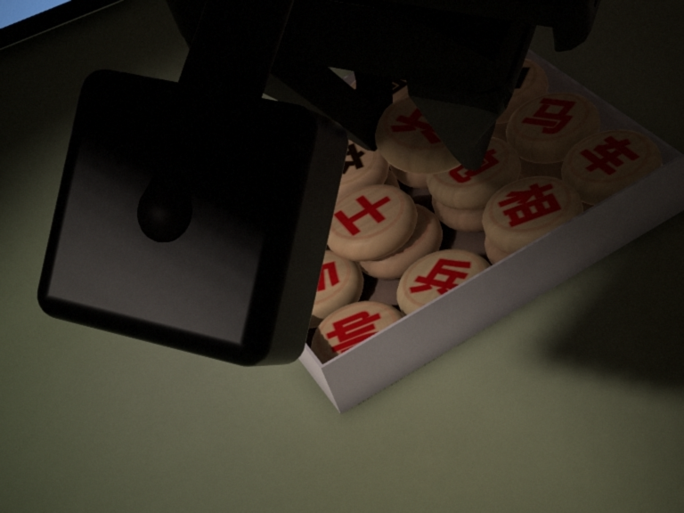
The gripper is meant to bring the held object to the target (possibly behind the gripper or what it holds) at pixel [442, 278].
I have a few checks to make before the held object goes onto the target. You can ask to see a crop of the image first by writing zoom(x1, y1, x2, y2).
zoom(300, 90, 600, 390)
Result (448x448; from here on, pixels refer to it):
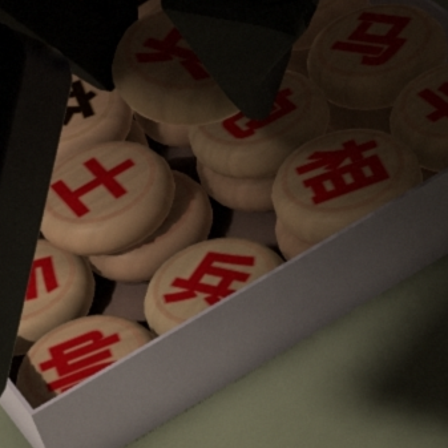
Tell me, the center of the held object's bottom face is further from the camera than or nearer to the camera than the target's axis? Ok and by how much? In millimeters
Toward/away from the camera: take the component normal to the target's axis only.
12.4 mm further
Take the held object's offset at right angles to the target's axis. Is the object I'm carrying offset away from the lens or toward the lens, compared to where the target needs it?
It's offset away from the lens.
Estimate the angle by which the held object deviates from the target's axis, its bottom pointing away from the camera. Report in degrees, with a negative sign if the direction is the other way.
+6
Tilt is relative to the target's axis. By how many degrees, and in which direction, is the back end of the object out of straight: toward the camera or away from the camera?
6°, toward the camera
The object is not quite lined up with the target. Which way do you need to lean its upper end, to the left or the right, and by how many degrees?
To the left, 11°
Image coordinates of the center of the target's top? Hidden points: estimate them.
(212, 280)
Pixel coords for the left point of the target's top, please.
(145, 302)
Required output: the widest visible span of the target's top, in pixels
140
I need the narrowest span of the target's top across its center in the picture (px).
92
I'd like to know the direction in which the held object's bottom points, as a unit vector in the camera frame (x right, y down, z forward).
[0.08, 0.70, 0.71]
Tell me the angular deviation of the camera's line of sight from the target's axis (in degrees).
49
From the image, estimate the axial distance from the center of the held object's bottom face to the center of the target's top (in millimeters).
33.7
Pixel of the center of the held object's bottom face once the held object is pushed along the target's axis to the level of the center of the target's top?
(236, 226)
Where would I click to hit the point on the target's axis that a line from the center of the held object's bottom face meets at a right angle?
(164, 136)
